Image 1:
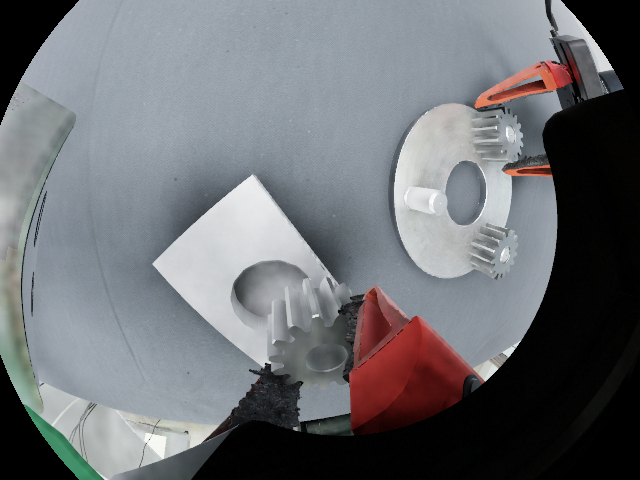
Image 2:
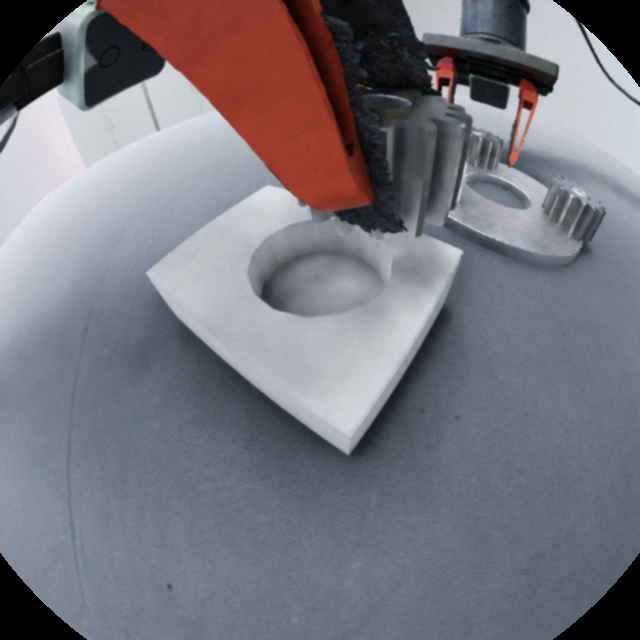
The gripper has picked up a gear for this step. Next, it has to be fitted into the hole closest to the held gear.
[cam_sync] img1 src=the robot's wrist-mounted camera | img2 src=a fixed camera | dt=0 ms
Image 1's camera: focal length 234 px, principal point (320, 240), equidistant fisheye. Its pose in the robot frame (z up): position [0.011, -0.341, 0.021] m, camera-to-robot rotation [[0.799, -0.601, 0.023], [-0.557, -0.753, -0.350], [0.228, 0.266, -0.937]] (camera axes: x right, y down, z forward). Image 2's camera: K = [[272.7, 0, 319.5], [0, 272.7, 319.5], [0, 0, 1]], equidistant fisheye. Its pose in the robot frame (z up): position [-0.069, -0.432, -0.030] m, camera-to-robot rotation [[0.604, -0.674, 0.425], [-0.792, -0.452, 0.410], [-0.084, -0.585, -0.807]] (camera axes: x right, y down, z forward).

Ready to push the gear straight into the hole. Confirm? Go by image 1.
No. Tilt the gear's tail end 4° right and 3° towards the camera, pivoting on its leading end. Move the gear 17.7 mm left and 3.0 mm towards the camera. Then push it straight in.
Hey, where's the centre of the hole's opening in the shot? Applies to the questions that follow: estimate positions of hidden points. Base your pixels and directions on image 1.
(273, 299)
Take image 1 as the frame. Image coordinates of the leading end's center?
(315, 317)
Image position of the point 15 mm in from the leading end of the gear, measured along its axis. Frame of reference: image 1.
(321, 340)
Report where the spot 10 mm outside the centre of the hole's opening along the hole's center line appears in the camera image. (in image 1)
(274, 310)
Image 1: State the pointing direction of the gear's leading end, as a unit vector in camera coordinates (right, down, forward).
[-0.17, -0.33, 0.93]
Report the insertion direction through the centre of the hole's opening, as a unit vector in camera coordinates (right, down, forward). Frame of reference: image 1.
[-0.23, -0.27, 0.94]
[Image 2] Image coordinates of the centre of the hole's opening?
(318, 257)
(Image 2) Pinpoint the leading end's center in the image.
(376, 190)
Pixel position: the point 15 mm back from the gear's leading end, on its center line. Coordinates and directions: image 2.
(376, 139)
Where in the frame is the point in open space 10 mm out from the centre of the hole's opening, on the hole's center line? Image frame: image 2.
(315, 230)
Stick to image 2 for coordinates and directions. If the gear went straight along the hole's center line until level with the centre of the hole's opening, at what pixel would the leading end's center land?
(373, 244)
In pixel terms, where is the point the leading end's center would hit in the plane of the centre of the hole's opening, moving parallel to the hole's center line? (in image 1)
(307, 297)
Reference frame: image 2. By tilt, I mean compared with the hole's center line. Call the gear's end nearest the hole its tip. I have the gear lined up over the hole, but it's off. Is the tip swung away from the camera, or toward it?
Away from the camera.
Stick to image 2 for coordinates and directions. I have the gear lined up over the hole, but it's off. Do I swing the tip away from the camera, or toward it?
Toward the camera.
